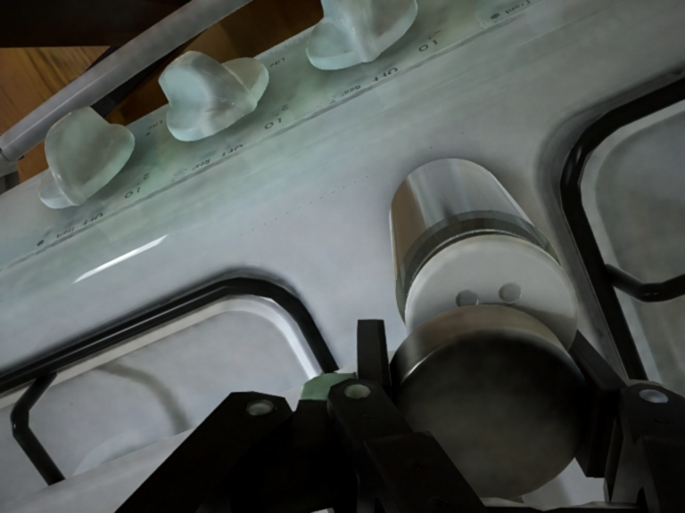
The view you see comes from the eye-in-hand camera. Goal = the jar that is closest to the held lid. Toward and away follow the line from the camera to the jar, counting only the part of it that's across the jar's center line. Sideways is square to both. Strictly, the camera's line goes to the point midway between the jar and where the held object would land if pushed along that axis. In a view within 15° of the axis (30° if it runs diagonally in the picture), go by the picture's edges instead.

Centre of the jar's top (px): x=492, y=323
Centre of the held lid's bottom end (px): x=476, y=388
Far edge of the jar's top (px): x=515, y=394
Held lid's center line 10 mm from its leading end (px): x=485, y=412
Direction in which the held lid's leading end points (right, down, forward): [0.00, -0.33, 0.94]
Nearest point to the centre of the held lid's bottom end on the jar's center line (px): x=493, y=326
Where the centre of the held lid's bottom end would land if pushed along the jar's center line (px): x=475, y=384

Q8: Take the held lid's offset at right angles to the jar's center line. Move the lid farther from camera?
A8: No

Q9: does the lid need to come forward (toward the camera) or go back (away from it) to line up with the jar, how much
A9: forward, 14.0 mm

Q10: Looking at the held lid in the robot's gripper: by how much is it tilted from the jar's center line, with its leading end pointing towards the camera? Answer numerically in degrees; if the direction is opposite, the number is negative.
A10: 1

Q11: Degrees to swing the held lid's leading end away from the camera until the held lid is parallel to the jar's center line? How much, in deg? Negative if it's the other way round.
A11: 1

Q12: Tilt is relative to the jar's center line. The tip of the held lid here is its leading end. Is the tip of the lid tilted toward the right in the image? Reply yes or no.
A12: no

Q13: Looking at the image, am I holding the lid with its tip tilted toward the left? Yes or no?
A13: Yes

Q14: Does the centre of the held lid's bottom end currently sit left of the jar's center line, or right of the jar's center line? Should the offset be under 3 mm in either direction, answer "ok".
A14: Left
